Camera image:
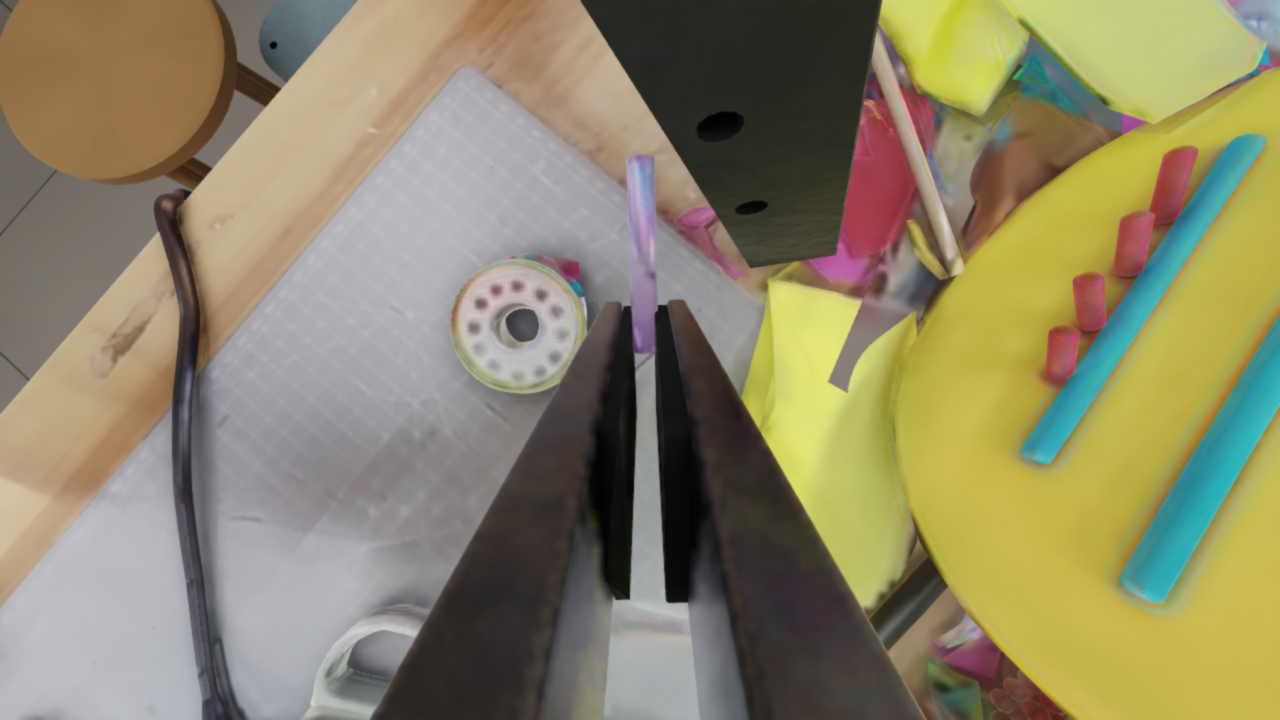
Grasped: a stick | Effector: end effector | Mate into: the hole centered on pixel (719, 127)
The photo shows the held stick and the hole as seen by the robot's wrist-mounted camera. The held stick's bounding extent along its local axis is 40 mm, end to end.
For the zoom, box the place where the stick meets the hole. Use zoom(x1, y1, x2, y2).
zoom(510, 90, 790, 370)
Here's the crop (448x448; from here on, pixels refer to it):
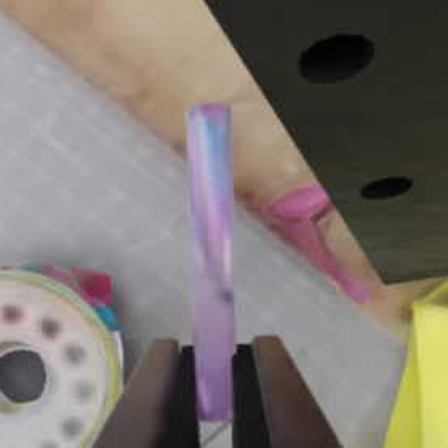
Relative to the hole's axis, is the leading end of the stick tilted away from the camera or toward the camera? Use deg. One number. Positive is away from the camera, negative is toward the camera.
-10.6
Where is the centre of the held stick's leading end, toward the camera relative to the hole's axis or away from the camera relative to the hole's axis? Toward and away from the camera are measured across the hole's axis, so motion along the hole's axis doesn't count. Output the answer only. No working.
Away
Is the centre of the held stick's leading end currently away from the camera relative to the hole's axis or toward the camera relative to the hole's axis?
Away
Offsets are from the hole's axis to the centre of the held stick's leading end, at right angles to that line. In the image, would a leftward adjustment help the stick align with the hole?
No
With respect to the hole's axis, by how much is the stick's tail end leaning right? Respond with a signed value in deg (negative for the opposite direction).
-2.2
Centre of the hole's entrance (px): x=335, y=60
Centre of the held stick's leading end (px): x=208, y=110
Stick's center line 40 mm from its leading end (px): x=217, y=416
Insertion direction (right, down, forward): [-0.04, -1.00, 0.05]
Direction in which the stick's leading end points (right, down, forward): [-0.03, -0.99, -0.14]
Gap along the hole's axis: 3.3 mm
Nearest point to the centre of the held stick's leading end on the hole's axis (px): x=336, y=86
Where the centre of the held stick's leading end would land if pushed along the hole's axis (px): x=207, y=85
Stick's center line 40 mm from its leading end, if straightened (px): x=222, y=417
